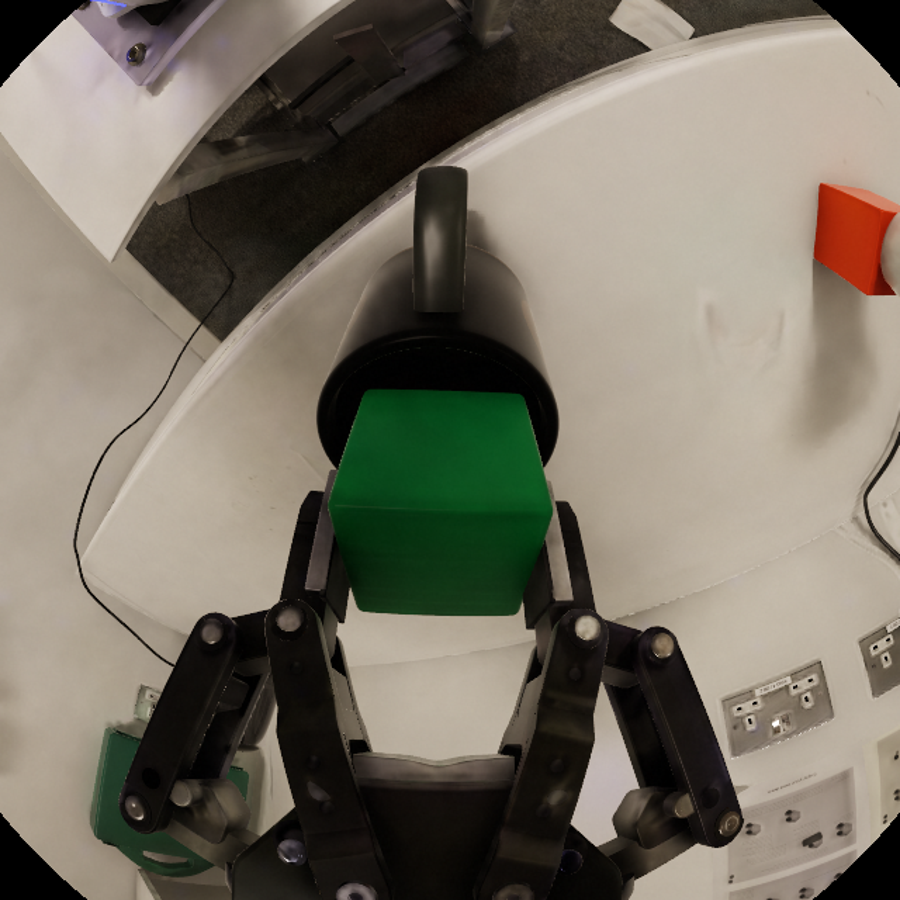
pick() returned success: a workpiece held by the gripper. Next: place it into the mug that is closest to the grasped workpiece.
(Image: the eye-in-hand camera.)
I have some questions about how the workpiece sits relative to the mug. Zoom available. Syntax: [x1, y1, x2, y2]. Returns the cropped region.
[110, 280, 580, 750]
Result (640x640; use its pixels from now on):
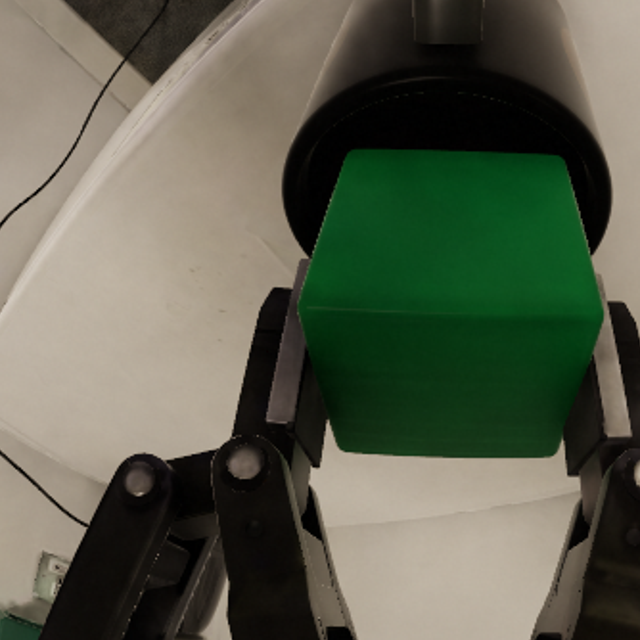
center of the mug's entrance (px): (445, 223)
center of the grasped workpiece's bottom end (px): (453, 233)
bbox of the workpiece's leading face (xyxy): [347, 145, 565, 302]
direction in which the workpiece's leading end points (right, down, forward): [0.00, -0.63, 0.78]
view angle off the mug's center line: 45°
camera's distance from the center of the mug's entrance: 13.9 cm
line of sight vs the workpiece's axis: 39°
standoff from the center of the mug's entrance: 3.6 mm
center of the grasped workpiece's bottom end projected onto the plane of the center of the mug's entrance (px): (454, 223)
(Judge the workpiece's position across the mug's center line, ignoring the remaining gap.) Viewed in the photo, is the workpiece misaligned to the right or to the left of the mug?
Right
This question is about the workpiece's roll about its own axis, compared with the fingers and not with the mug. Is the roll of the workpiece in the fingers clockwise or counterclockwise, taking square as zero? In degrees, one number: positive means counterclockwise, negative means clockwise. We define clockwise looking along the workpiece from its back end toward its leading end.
1
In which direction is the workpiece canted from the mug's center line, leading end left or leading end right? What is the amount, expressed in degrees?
1° left
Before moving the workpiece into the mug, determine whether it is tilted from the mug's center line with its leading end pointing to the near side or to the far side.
far side
